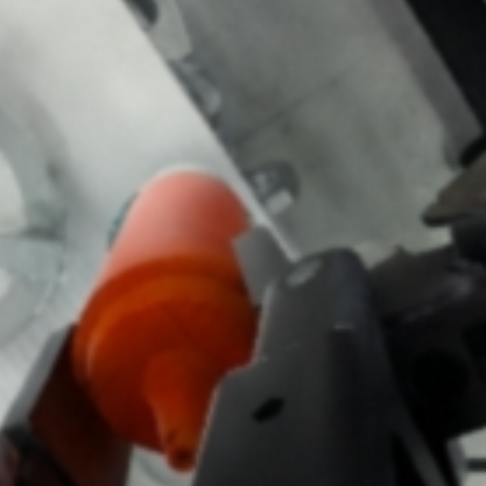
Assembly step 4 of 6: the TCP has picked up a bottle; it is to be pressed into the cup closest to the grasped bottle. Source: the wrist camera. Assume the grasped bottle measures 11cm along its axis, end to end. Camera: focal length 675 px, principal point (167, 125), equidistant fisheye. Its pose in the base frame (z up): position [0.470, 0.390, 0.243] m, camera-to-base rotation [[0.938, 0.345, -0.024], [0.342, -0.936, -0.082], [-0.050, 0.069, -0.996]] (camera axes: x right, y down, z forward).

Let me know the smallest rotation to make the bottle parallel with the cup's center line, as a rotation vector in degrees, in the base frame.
[-1, -1, 0]

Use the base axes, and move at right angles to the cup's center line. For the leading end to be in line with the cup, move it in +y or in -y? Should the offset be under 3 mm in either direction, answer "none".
-y

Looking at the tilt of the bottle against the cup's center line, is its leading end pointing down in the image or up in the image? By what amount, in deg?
Up, 1 degree

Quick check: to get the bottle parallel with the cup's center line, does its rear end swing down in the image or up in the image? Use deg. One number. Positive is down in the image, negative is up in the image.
-1

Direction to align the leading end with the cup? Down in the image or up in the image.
Down

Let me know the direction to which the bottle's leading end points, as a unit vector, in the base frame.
[-0.02, 0.02, -1.00]

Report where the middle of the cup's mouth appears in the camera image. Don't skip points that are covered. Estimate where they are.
(184, 254)

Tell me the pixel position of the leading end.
(187, 231)

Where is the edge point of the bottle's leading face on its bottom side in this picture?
(187, 289)

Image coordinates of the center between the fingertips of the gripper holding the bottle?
(185, 331)

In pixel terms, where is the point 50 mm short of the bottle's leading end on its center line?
(185, 291)

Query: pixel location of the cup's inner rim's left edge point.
(109, 253)

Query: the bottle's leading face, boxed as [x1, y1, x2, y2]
[126, 170, 248, 289]

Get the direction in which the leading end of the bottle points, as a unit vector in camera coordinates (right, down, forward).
[0.04, -0.09, 1.00]

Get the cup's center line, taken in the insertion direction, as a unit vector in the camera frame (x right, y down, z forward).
[0.05, -0.07, 1.00]

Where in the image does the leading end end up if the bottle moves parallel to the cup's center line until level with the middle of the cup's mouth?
(188, 219)

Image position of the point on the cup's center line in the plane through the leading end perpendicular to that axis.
(182, 269)
